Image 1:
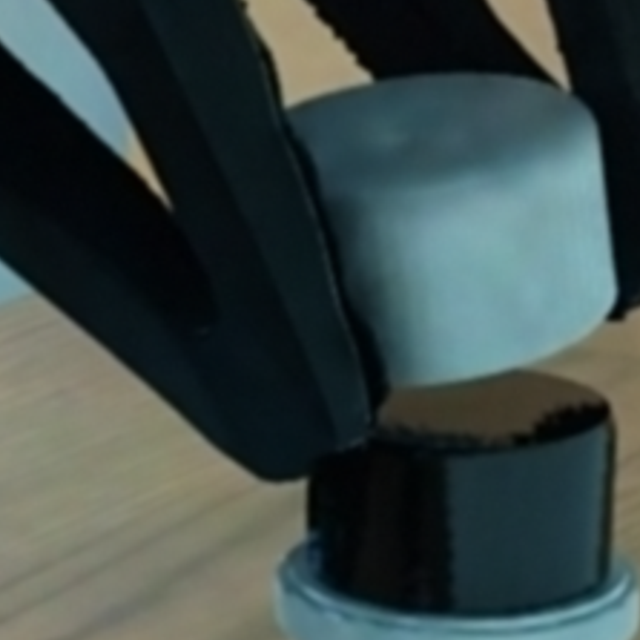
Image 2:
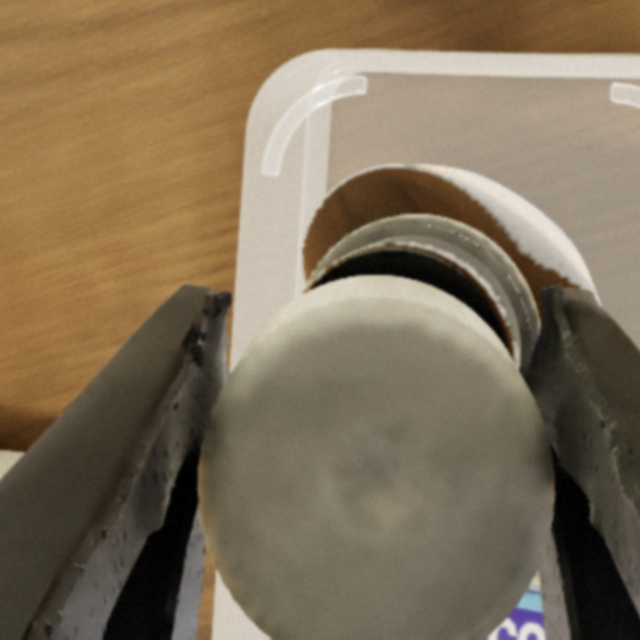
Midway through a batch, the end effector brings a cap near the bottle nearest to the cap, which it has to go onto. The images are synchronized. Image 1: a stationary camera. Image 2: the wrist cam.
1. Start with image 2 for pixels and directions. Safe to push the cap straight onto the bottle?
Not yet. Swing the cap's back end 11° to the left, pivoting on its leading end. Shift the cap 0.6 mm to the right and 5.1 mm toward the top of the picture. Then push it straight on.
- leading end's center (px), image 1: [429, 312]
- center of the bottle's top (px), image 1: [462, 403]
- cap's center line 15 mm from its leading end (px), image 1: [407, 136]
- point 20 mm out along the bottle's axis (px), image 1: [469, 158]
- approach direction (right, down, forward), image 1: [-0.01, 0.94, 0.34]
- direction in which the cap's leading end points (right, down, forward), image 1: [0.13, 0.88, 0.45]
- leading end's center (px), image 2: [376, 433]
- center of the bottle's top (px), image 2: [394, 366]
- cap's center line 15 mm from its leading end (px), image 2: [375, 484]
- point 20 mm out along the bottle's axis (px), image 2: [352, 415]
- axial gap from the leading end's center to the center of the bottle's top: 6.4 mm
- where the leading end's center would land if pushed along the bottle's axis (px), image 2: [388, 417]
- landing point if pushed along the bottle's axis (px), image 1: [427, 388]

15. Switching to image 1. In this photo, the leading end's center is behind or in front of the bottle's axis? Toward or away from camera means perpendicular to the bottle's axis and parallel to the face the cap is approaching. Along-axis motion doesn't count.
behind

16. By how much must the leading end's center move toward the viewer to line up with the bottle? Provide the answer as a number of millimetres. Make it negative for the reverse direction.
4.2
